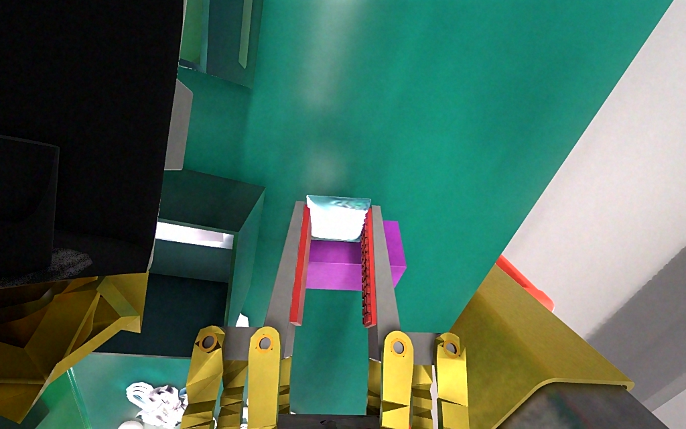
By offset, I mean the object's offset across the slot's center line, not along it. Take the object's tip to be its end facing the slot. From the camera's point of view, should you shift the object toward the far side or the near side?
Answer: The far side

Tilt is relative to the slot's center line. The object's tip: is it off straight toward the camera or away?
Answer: Away, by 5.9°.

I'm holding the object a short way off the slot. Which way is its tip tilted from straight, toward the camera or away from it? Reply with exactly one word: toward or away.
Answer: away

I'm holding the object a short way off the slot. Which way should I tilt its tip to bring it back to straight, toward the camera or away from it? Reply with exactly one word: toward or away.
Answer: toward
